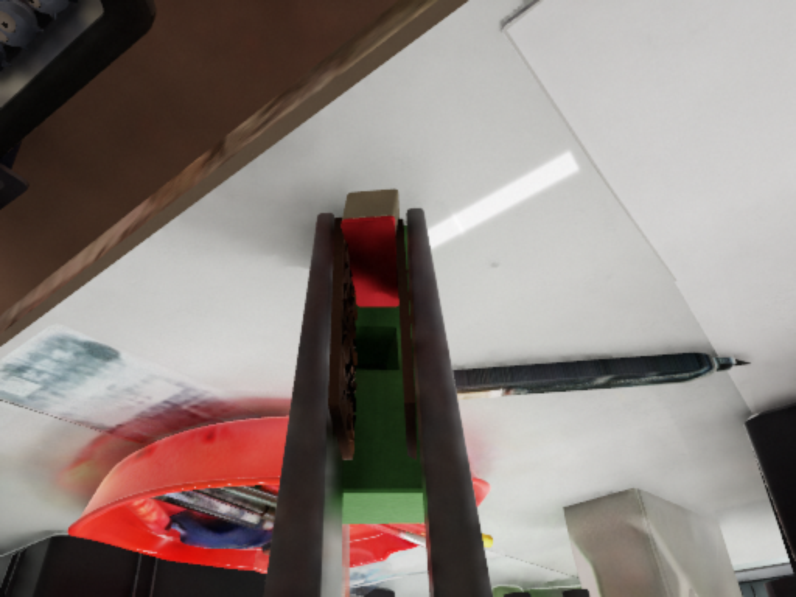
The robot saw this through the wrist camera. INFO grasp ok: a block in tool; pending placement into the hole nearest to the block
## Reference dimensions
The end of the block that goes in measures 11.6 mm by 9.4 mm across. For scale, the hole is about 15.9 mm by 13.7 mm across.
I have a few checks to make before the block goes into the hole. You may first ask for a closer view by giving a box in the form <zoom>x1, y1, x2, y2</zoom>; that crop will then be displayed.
<zoom>230, 160, 480, 410</zoom>
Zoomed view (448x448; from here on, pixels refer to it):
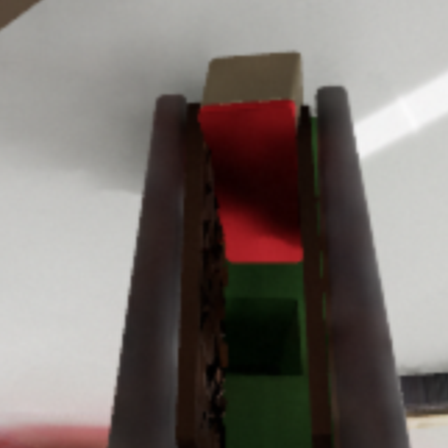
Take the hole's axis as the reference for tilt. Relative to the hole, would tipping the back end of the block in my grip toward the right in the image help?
Yes
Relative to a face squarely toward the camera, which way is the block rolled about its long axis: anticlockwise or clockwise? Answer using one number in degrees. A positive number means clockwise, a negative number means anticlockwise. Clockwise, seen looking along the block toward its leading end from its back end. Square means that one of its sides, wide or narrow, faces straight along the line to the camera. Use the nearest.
+13
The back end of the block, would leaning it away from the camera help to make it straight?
Yes
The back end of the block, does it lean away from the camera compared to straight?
No
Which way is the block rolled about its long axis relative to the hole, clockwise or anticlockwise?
clockwise
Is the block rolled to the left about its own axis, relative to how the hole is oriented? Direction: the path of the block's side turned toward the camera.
yes
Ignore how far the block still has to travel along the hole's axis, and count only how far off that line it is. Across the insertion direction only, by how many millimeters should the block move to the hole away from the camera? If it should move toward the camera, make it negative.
-10 mm
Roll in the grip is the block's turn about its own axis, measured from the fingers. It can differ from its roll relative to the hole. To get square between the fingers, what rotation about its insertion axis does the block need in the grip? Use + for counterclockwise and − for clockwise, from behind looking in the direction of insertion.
8°
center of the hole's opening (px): [248, 334]
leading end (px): [267, 238]
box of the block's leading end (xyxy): [226, 211, 307, 266]
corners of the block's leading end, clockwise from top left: [235, 211], [307, 215], [301, 266], [226, 262]
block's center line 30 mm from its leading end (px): [249, 99]
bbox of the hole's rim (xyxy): [194, 294, 302, 376]
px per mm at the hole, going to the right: 6.6
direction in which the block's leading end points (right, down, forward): [0.05, 0.57, 0.82]
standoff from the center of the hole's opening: 11 mm
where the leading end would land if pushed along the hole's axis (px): [259, 280]
